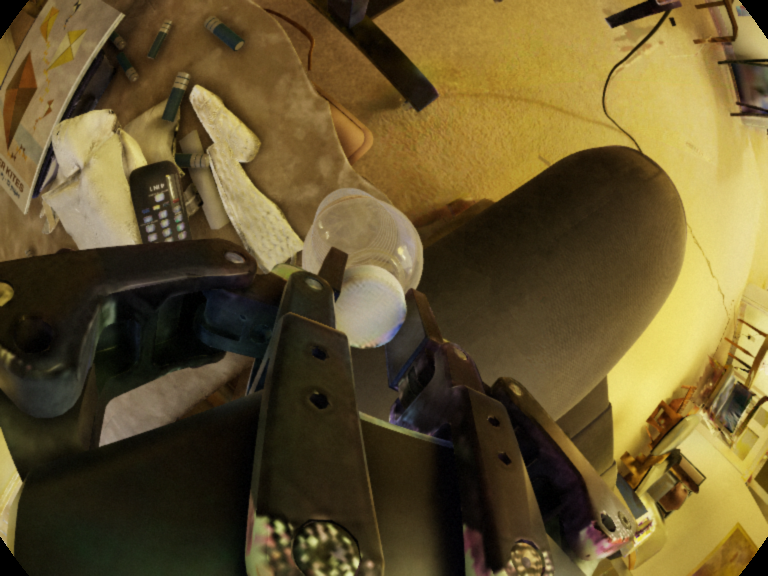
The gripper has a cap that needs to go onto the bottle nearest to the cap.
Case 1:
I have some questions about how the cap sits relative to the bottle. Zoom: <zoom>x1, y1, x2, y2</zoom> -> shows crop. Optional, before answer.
<zoom>290, 250, 420, 380</zoom>
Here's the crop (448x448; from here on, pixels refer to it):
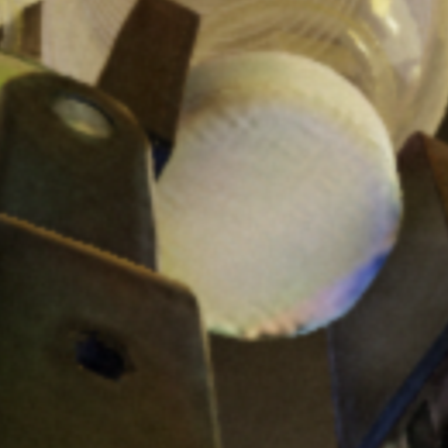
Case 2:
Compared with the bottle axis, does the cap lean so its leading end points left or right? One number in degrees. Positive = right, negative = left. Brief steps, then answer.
Leading end at (258, 179)
10 mm back along its center line: (258, 221)
If it were straight, that would be at (270, 219)
The difference has a component of 11.4 px left
At about 10.1 px/mm, that's 11.4 / 10.1 = 1.1 mm
Its tail end leans asin(1.1 / 10) = 6° that way, so its leading end points right
Answer: +6
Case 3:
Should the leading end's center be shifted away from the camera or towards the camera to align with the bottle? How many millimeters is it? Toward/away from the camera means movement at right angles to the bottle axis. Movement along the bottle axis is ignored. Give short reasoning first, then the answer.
Leading end at (258, 179), bottle at (293, 145)
Gap along the axis ≈ 9.7 mm
Pushed straight on, it lands at (249, 145)
Its miss has a component of 13.8 px towards the camera
Scale that way ≈ 7.94 px/mm
Offset = 13.8 / 7.94 = 1.7 mm
Answer: 1.7 mm away
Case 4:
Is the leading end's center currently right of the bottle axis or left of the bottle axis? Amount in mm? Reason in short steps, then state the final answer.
Leading end at (258, 179), bottle at (293, 145)
Gap along the axis ≈ 9.7 mm
Pushed straight on, it lands at (249, 145)
Its miss has a component of 42.1 px left
Scale that way ≈ 8.64 px/mm
Offset = 42.1 / 8.64 = 4.9 mm
Answer: 4.9 mm left
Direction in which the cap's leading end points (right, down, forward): [-0.05, -0.38, 0.92]
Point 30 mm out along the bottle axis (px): (340, 268)
